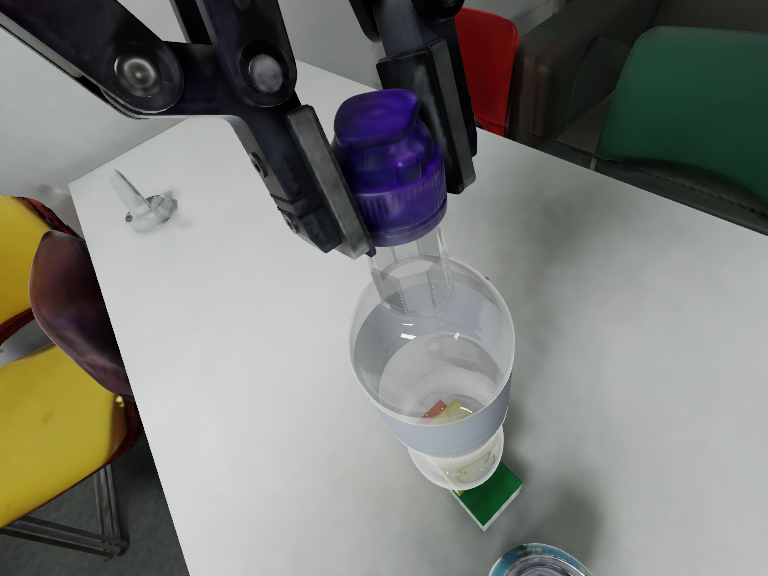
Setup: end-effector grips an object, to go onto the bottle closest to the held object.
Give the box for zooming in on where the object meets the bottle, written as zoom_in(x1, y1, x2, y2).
zoom_in(240, 110, 490, 360)
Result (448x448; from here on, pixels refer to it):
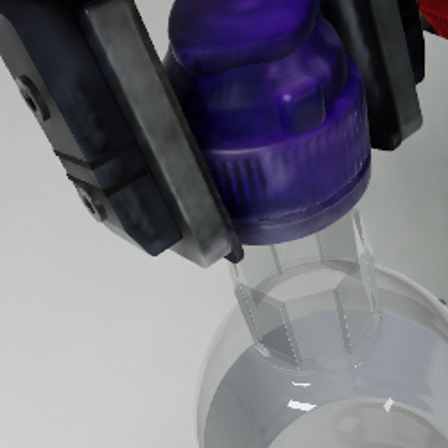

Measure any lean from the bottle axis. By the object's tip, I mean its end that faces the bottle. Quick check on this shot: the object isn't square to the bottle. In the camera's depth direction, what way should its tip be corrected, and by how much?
Away from the camera, 2°

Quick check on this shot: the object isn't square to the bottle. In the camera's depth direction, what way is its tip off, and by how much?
Toward the camera, 2°

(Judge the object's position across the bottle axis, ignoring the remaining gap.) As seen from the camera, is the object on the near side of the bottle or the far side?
far

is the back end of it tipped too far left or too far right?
right

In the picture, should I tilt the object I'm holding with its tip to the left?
No

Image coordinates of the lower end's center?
[271, 177]

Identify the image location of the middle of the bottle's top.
[297, 247]

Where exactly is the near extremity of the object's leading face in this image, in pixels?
[288, 243]

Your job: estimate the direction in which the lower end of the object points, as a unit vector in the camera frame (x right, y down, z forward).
[0.17, 0.64, 0.75]

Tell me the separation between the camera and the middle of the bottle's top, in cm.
11.8 cm

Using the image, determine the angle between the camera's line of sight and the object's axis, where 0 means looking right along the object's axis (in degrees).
53°

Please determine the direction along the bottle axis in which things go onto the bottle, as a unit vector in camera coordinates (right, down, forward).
[0.22, 0.59, 0.78]

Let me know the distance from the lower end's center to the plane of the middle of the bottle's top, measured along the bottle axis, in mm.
15 mm

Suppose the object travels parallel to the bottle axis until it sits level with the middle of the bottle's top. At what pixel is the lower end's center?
[288, 240]

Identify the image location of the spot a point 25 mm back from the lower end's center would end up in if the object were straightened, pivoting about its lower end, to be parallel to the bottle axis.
[232, 35]
